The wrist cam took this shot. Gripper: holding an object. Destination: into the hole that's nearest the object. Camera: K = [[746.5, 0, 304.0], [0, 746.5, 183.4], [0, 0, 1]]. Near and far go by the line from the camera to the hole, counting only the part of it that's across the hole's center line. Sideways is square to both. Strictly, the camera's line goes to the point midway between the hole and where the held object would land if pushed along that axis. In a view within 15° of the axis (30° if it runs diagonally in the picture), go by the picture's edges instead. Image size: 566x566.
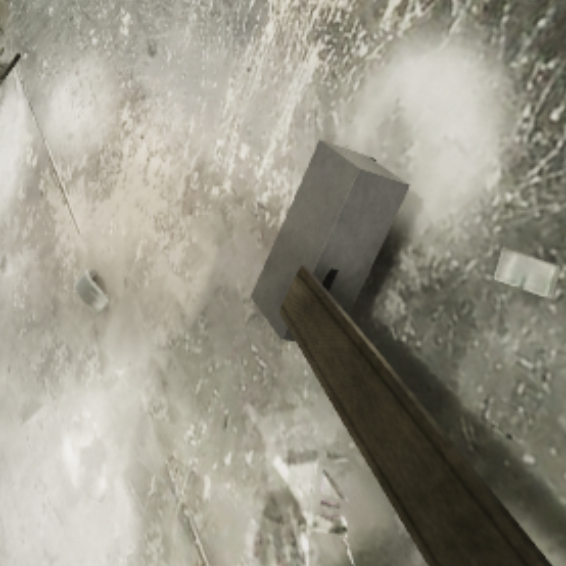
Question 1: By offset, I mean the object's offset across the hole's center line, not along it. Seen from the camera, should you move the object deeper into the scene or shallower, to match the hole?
Deeper
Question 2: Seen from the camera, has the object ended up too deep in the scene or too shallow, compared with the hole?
Too shallow
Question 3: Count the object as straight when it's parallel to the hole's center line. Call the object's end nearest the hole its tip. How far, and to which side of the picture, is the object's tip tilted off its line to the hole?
3° to the right
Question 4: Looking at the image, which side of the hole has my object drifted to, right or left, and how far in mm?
Left, 6.0 mm
